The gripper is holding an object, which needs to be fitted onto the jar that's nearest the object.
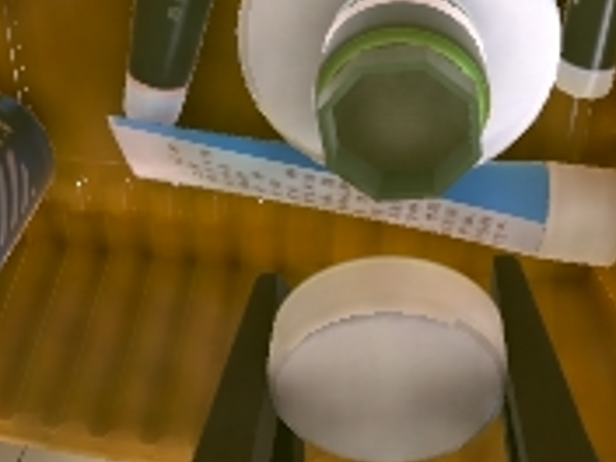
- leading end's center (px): [388, 344]
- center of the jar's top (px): [400, 136]
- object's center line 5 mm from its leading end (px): [388, 369]
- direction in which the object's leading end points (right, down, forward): [0.04, -0.43, 0.90]
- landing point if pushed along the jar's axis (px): [396, 222]
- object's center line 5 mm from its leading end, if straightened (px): [386, 370]
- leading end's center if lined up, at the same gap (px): [393, 252]
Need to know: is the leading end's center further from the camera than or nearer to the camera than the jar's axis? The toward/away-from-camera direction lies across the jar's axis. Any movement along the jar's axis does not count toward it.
further
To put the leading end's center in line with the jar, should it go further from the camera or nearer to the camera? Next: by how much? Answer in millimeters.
16.5 mm nearer
